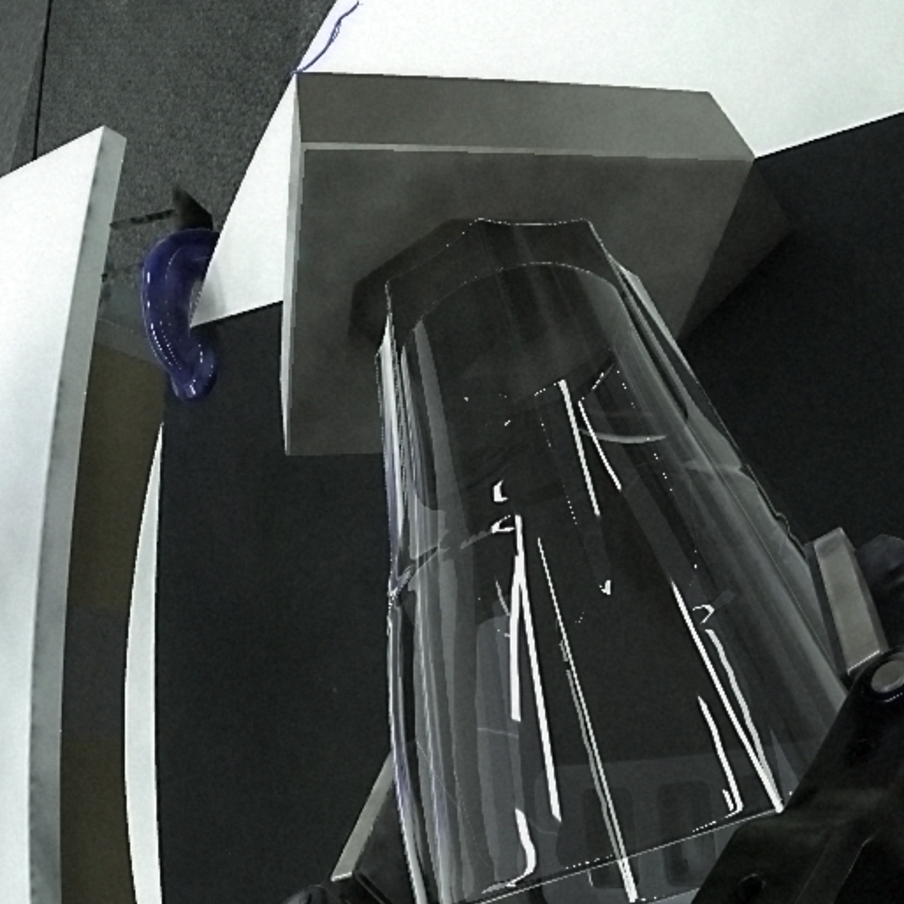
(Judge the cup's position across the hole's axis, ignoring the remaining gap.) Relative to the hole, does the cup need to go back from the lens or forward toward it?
Back from the lens, 7.0 mm.
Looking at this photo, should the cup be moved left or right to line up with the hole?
It should be moved left.
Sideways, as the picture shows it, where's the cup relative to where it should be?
Too far right
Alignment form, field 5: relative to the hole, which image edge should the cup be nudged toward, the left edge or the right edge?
Left edge
